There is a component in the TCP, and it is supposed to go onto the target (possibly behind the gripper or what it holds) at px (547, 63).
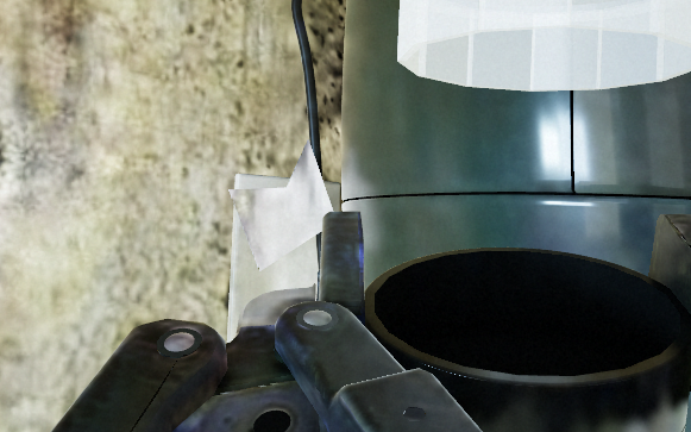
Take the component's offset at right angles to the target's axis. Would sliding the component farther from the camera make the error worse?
Yes
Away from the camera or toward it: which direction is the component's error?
Away from the camera.
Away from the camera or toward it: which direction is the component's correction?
Toward the camera.
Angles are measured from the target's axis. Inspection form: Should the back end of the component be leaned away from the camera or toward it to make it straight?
The back end should be leaned 21° toward the camera.
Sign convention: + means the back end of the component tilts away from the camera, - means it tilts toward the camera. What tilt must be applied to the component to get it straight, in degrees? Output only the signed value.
-21
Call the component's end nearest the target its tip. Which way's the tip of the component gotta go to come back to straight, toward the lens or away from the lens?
Away
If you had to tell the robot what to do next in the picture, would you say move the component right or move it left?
I'd say move it right.
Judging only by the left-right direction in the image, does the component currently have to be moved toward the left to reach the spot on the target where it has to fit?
No
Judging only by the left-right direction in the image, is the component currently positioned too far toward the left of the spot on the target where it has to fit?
Yes
